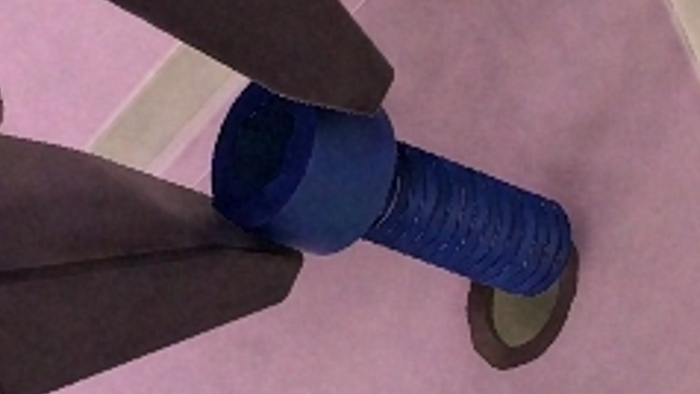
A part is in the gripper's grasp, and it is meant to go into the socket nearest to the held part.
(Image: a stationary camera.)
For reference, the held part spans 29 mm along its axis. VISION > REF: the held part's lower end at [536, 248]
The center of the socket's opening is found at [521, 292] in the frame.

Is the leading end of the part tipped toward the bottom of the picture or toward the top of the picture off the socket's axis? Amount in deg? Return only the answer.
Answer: 0 degrees

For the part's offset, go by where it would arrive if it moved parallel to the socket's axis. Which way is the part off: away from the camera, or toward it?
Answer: toward

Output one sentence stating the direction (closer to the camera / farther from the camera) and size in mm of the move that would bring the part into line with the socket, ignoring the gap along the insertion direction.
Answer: Move it 1 mm farther from the camera.
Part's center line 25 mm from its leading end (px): [295, 164]
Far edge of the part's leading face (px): [504, 238]
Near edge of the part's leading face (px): [568, 259]
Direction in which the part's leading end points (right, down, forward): [0.74, 0.28, 0.61]
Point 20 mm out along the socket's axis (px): [331, 230]
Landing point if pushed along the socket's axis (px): [545, 251]
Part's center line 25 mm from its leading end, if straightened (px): [295, 166]
